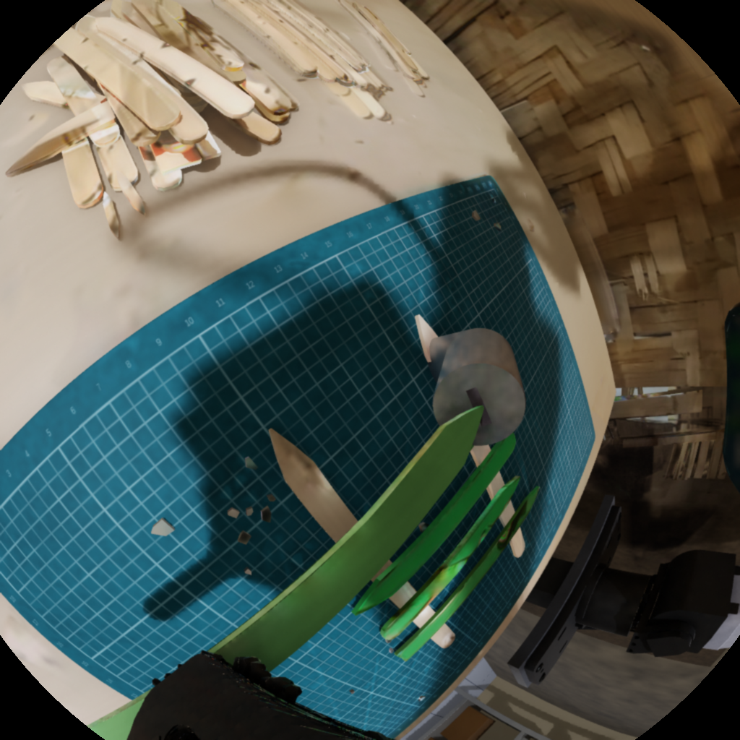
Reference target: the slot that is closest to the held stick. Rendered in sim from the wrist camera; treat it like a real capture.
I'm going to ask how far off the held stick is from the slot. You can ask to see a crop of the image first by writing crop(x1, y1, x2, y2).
crop(360, 330, 570, 540)
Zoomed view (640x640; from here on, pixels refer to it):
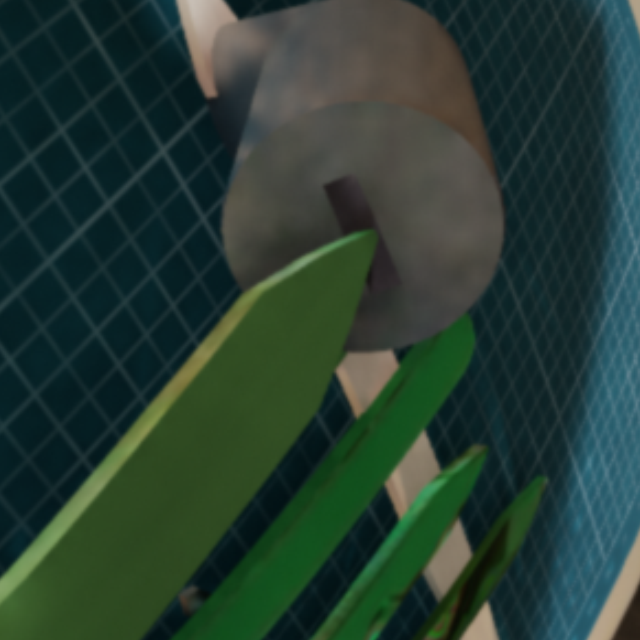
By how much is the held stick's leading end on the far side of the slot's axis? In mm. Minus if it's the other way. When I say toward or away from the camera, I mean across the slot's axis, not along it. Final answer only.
-1
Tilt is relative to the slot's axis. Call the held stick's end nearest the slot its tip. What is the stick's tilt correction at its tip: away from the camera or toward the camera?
The tip needs 11° away from the camera.
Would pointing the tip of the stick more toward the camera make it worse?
Yes
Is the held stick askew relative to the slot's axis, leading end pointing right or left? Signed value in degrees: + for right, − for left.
+25
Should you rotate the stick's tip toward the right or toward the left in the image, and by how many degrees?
Toward the left, 25°
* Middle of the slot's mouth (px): (363, 235)
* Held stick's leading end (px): (367, 234)
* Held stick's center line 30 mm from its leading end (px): (152, 504)
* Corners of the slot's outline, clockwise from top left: (321, 185), (354, 172), (402, 284), (369, 295)
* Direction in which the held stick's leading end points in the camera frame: [0.65, -0.50, 0.57]
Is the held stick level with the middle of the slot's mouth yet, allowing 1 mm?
Yes
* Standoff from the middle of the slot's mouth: 1 mm
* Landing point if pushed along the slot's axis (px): (367, 229)
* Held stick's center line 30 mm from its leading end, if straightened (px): (353, 497)
